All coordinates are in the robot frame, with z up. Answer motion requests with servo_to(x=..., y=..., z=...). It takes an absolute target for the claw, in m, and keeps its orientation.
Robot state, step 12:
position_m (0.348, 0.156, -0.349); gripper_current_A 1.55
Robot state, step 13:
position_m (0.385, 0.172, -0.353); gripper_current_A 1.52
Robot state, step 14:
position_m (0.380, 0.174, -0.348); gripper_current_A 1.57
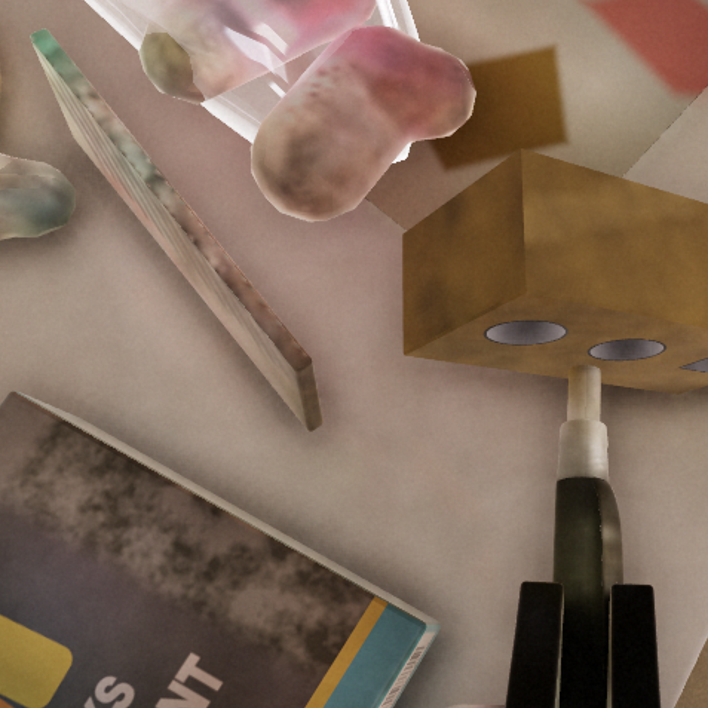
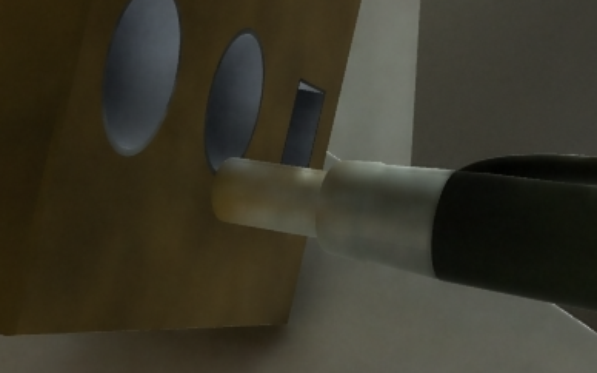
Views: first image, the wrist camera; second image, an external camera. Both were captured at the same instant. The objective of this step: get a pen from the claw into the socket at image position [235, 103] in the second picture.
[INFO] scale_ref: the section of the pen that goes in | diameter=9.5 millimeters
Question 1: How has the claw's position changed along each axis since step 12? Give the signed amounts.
(0.032, 0.018, 0.001)
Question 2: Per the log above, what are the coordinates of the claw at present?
(0.380, 0.174, -0.348)
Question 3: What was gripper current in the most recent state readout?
1.57 A
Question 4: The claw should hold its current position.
servo_to(x=0.380, y=0.174, z=-0.348)
